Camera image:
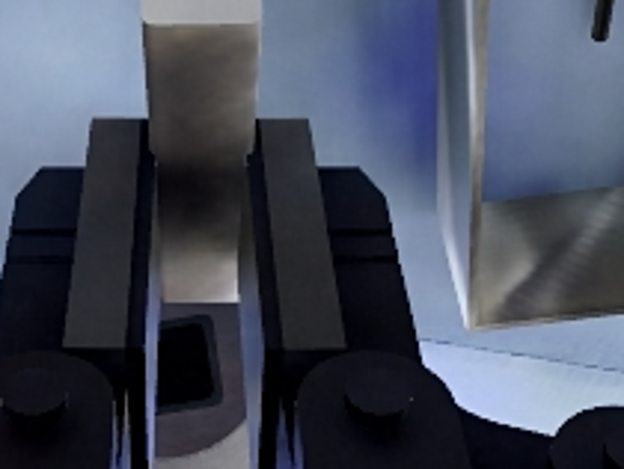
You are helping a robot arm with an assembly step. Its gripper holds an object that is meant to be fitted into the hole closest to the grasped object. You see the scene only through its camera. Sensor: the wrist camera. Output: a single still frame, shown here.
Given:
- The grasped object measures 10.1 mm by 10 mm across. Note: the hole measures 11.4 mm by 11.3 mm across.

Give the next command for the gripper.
Swing the object's rear end 6° left and 3° away from the camera, pivoting on its leading end. Turn it 6° counterclockwise, as seen from its rear end. Shift the object 7.8 mm left. Then guide it straight in.

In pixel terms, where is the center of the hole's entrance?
[168, 365]

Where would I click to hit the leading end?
[201, 264]

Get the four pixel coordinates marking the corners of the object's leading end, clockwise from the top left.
[159, 228], [241, 227], [243, 302], [160, 303]

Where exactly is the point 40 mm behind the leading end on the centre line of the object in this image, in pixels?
[201, 73]

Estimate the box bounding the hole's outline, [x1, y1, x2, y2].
[124, 322, 214, 410]

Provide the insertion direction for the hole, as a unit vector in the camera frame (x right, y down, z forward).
[0.13, 0.45, 0.89]

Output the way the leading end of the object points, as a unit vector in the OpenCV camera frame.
[0.01, 0.43, 0.90]

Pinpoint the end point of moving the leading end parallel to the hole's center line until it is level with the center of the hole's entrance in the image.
[222, 348]

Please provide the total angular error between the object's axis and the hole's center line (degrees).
7°
